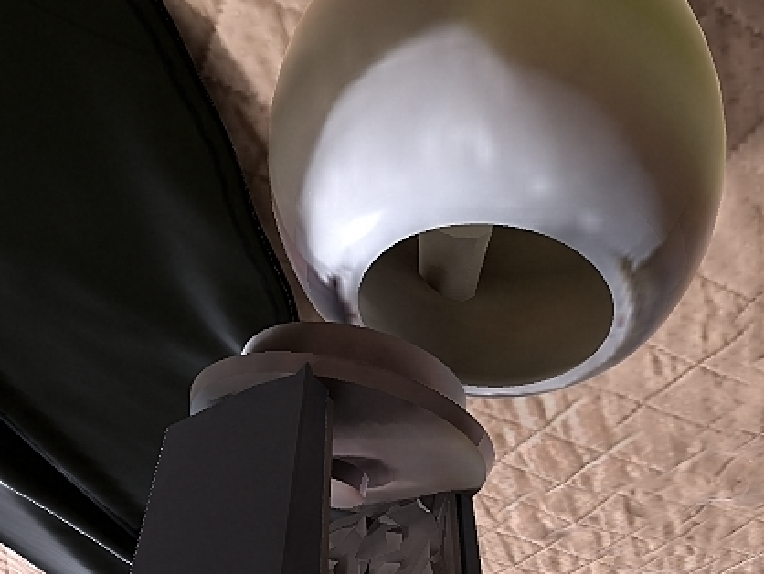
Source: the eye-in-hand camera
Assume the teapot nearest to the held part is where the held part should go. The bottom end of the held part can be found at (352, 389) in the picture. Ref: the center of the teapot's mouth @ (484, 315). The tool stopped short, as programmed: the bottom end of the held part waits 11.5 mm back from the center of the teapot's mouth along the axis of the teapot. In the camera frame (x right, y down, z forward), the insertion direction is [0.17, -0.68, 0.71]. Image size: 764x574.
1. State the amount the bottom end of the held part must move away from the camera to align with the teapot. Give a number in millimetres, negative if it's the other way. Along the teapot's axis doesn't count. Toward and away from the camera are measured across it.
-8.2
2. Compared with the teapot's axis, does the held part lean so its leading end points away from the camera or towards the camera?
Towards
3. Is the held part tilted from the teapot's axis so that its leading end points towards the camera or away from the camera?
Towards
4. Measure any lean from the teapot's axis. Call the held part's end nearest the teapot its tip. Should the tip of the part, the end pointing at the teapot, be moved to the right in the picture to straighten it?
No
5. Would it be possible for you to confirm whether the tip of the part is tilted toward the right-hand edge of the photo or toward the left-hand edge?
It is tilted toward the right-hand edge.
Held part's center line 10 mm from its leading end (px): (337, 446)
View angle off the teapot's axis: 51 degrees
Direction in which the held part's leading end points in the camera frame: [0.21, -0.71, 0.67]
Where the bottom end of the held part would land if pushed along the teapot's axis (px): (364, 330)
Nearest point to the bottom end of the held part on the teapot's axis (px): (479, 377)
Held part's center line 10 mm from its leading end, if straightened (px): (340, 445)
